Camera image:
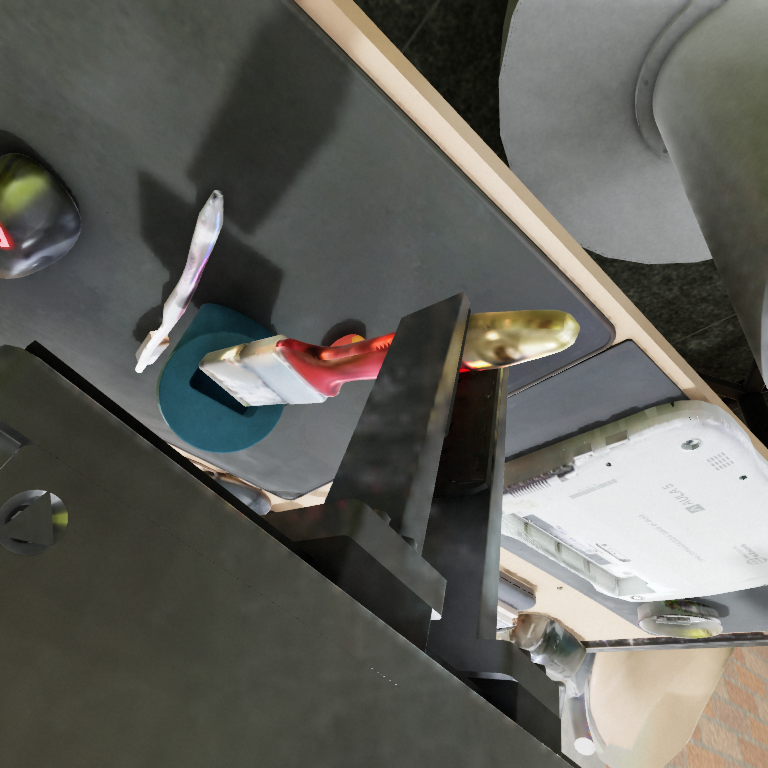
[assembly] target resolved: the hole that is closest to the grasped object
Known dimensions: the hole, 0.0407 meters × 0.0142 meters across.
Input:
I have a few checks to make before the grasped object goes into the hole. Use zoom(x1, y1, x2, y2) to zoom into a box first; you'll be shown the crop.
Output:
zoom(120, 250, 370, 500)
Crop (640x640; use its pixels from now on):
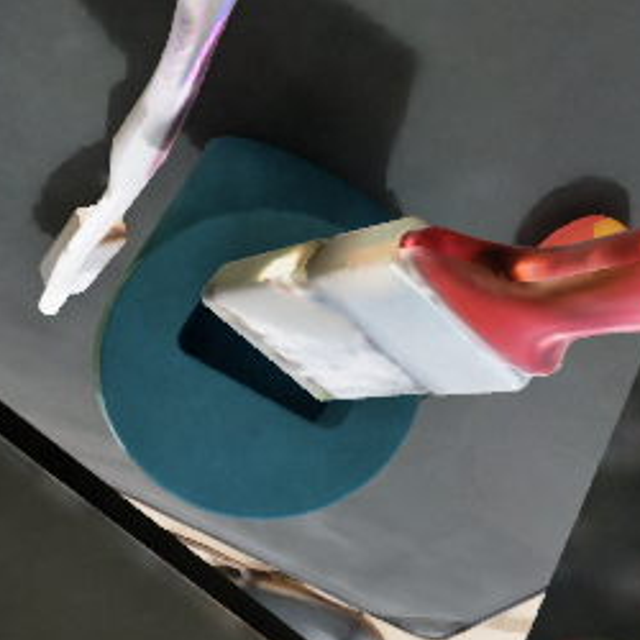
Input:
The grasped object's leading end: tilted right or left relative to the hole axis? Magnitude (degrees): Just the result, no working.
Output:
left, 17.6°
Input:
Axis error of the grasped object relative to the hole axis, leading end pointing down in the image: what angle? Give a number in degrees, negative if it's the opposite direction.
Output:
4.1
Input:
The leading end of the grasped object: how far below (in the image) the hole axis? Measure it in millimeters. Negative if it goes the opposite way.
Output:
-6.6
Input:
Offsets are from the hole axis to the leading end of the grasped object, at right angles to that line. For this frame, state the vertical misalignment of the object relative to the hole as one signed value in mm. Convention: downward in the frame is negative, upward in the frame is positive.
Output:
+6.6 mm
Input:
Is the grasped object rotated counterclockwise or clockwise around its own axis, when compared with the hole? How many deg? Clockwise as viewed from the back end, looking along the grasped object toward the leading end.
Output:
clockwise, 8.3°
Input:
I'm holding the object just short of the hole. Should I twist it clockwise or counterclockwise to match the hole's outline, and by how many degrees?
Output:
Counterclockwise, 8.3 degrees.
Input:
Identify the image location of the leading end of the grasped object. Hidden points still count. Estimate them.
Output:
[270, 334]
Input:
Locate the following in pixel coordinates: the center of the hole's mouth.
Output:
[272, 364]
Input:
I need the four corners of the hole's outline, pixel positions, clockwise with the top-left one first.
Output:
[206, 289], [366, 382], [335, 435], [170, 345]
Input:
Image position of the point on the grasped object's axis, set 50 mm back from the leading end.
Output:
[396, 314]
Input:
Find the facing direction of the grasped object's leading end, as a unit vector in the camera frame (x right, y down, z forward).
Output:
[-0.71, 0.07, 0.70]
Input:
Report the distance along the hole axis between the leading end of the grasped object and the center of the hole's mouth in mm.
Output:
Can't tell exactly when looking along the axis: about 0 to 19 mm. A look from the side would settle it.
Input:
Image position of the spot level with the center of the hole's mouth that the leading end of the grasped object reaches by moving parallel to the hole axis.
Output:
[265, 334]
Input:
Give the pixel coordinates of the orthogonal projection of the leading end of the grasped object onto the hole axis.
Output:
[277, 364]
